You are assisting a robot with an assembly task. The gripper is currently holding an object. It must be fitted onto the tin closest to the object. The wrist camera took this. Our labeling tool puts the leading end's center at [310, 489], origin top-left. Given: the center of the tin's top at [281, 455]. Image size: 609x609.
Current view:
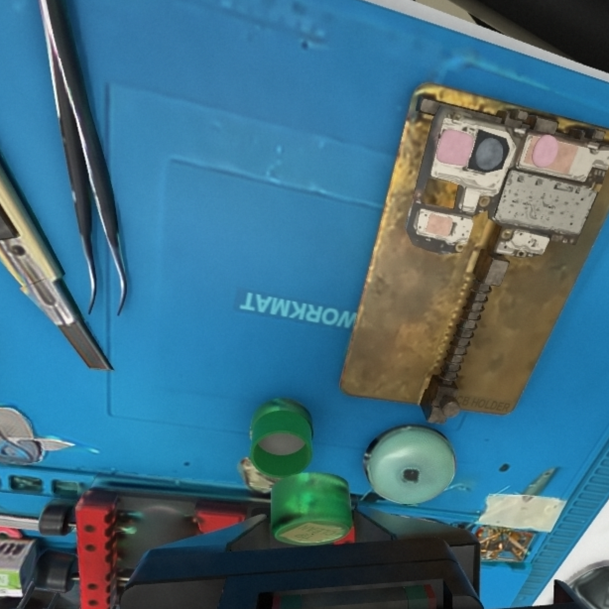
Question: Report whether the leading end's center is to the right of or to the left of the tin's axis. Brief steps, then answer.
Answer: Leading end at [310, 489], tin at [281, 455]
Gap along the axis ≈ 20.9 mm
Pushed straight on, it lands at [308, 453]
Its miss has a component of 27.2 px to the right
Scale that way ≈ 2.38 px/mm
Offset = 27.2 / 2.38 = 11.4 mm
Answer: right
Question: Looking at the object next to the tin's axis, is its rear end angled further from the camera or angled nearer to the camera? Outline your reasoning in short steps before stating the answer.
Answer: Leading end at [310, 489]
10 mm back along its center line: [311, 515]
If it were straight, that would be at [311, 509]
The difference has a component of 6.9 px further from the camera
At about 1.91 px/mm, that's 6.9 / 1.91 = 3.6 mm
Its rear end leans asin(3.6 / 10) = 21° that way, so its leading end points nearer to the camera
Answer: further
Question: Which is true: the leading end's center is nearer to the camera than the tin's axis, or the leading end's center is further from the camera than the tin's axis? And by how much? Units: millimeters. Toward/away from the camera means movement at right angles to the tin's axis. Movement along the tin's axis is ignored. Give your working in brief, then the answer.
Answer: Leading end at [310, 489], tin at [281, 455]
Gap along the axis ≈ 20.9 mm
Pushed straight on, it lands at [308, 453]
Its miss has a component of 1.1 px nearer to the camera
Scale that way ≈ 1.82 px/mm
Offset = 1.1 / 1.82 = 0.6 mm
Answer: 0.6 mm nearer
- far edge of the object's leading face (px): [309, 504]
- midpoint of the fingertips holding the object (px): [311, 526]
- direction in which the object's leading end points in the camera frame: [-0.08, -0.78, 0.62]
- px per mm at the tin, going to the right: 2.4
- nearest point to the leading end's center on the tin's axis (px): [280, 491]
